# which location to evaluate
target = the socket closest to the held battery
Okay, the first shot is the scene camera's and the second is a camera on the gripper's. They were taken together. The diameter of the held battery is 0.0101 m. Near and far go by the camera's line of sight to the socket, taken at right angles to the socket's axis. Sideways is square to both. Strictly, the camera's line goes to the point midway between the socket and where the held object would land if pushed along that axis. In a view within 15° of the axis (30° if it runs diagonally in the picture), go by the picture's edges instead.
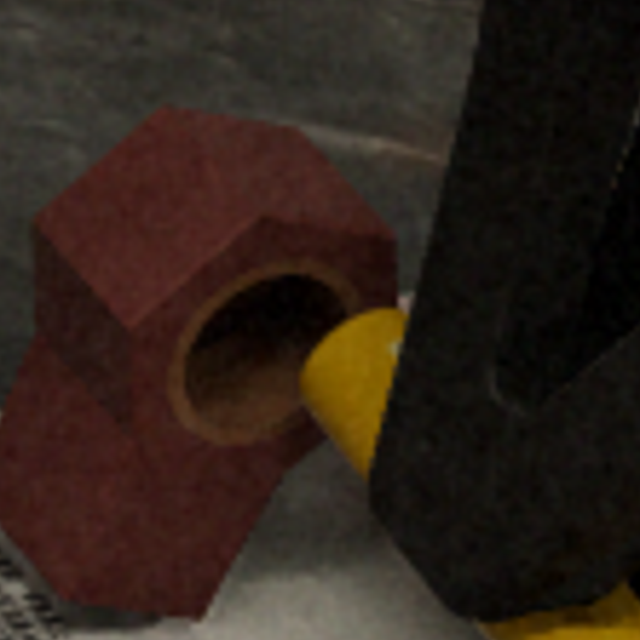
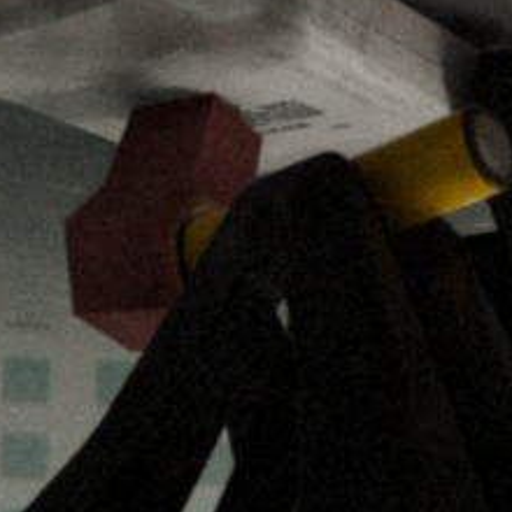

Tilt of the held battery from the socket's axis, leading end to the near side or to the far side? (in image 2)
Far side
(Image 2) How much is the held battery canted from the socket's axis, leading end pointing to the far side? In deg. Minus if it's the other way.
3
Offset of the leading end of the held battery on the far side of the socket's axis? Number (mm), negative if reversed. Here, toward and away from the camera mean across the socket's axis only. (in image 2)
-5.1
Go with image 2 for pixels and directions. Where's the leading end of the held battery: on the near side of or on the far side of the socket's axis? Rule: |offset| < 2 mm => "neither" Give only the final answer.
Near side
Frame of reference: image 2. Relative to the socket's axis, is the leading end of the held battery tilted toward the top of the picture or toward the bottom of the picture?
Down
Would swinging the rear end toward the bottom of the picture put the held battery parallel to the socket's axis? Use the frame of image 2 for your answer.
Yes
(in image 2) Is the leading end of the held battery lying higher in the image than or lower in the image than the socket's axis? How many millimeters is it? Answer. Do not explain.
Lower, 0.5 mm
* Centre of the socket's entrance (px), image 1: (265, 352)
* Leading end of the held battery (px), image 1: (348, 347)
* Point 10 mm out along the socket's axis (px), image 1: (331, 426)
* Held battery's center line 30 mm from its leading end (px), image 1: (566, 623)
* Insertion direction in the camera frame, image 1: [-0.46, -0.55, 0.70]
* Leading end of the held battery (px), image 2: (203, 259)
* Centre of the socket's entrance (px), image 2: (207, 255)
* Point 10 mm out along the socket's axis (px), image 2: (269, 248)
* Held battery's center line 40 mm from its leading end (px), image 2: (470, 154)
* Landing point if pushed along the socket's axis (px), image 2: (184, 261)
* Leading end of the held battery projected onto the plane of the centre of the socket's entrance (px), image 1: (328, 324)
